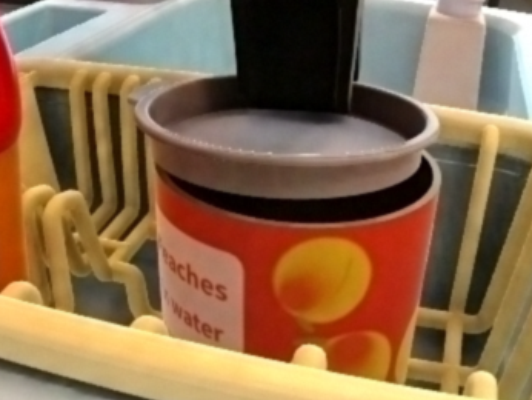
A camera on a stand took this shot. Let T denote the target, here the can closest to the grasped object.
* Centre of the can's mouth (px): (298, 159)
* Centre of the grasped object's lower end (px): (285, 146)
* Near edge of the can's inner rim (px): (295, 224)
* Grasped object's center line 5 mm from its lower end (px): (287, 124)
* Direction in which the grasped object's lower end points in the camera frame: [-0.12, 0.93, 0.36]
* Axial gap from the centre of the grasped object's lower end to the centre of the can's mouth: 3.2 mm
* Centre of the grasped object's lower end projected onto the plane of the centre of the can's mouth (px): (284, 160)
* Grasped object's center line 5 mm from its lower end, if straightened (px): (287, 124)
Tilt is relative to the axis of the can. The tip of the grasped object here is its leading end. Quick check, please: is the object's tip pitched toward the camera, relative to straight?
Yes
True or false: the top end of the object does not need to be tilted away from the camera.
True
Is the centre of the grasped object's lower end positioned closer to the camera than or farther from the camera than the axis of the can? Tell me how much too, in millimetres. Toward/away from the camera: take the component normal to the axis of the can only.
0.8 mm closer
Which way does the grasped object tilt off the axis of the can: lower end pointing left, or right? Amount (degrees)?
1° right
